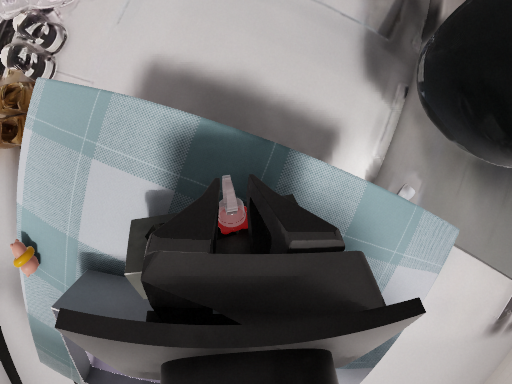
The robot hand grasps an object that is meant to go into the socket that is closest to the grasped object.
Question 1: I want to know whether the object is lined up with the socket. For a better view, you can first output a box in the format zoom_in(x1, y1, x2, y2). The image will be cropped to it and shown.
zoom_in(200, 150, 300, 250)
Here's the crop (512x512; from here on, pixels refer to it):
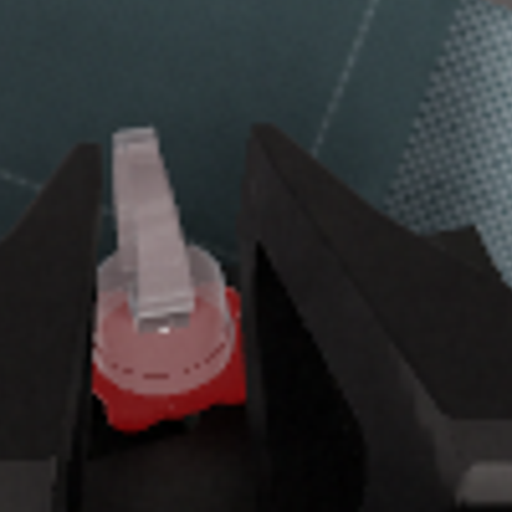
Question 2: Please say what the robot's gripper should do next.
Move the object 0.79 cm left and 0.18 cm towards the camera. Then slide it straight in.
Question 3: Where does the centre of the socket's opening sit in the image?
(102, 383)
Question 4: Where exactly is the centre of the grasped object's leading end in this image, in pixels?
(166, 360)
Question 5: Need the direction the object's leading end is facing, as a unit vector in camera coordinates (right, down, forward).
[0.01, 0.75, 0.66]
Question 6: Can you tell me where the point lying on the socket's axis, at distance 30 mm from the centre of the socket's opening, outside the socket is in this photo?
(74, 189)
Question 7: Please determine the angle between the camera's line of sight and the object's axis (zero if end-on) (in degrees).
43
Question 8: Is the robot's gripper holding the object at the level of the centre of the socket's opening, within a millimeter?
yes
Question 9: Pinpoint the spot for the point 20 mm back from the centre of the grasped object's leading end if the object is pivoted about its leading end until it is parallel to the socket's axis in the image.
(155, 236)
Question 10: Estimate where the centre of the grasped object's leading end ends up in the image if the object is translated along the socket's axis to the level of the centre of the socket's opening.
(167, 364)
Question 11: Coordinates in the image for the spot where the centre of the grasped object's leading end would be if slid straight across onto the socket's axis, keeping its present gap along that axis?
(102, 380)
